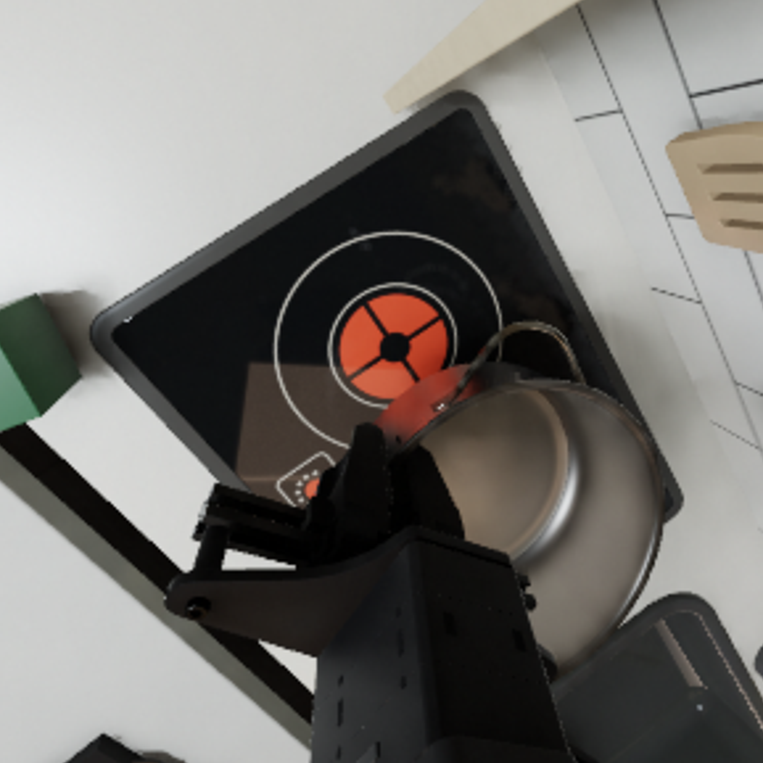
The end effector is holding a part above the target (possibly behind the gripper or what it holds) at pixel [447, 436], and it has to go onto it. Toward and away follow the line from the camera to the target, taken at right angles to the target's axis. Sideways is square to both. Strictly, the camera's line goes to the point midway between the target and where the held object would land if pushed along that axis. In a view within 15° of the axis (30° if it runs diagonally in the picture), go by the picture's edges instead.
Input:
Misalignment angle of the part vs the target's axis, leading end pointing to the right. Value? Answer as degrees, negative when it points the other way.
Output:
-4.4

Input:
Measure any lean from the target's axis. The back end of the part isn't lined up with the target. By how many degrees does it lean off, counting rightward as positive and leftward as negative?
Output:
+4.4°

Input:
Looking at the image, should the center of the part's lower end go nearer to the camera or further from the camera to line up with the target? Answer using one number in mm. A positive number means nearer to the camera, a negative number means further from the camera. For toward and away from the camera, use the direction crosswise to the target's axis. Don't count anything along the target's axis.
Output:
2.1

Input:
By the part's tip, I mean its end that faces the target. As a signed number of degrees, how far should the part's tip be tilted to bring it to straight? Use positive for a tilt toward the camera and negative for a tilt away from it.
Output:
+2.1°

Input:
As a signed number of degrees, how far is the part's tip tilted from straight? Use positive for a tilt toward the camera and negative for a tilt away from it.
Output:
-2.1°
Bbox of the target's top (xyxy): [105, 102, 676, 689]
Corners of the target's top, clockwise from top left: (105, 332), (468, 102), (676, 504), (432, 689)
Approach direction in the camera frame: [-0.26, -0.23, 0.94]
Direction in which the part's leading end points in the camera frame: [-0.31, -0.16, 0.94]
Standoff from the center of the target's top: 33.7 mm
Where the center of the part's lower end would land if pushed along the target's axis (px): (446, 440)
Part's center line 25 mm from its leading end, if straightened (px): (488, 512)
